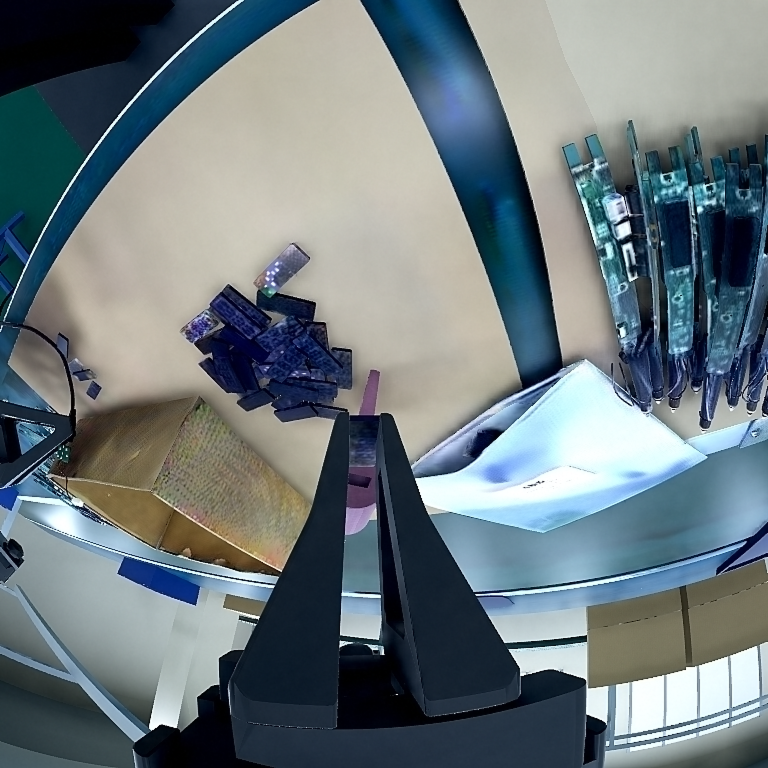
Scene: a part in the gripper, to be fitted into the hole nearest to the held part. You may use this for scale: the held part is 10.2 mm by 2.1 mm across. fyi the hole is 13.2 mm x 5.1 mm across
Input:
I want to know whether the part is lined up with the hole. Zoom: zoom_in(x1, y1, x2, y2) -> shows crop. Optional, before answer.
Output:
zoom_in(270, 380, 430, 540)
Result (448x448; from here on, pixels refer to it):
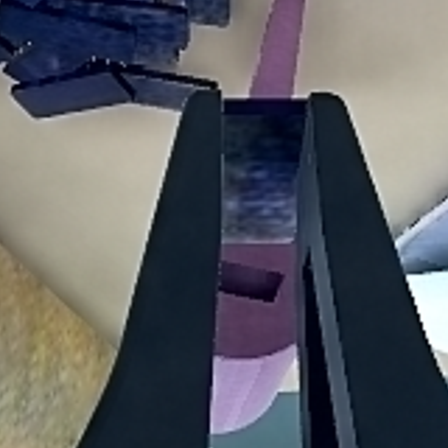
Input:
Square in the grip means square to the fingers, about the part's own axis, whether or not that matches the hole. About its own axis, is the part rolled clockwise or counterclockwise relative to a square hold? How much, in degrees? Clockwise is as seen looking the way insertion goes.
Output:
Counterclockwise, 2°
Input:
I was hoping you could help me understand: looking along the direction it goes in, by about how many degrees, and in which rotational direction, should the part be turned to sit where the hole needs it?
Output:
12° clockwise
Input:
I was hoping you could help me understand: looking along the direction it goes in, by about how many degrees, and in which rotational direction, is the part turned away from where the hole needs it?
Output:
12° counterclockwise
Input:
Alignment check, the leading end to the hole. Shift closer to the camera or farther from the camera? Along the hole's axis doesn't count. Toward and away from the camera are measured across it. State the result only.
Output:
Farther
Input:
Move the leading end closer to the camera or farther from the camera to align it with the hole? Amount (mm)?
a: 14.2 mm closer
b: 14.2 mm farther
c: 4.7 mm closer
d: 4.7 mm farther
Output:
d
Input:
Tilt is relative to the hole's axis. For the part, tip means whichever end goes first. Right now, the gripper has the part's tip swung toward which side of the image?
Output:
Right
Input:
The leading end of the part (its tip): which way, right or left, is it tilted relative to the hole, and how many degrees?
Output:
Right, 6°
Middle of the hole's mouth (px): (238, 279)
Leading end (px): (252, 236)
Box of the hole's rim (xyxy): [190, 255, 285, 304]
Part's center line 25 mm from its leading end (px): (262, 121)
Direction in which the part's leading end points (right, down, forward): [-0.10, 0.65, 0.75]
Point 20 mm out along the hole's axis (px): (260, 214)
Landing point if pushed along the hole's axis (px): (228, 307)
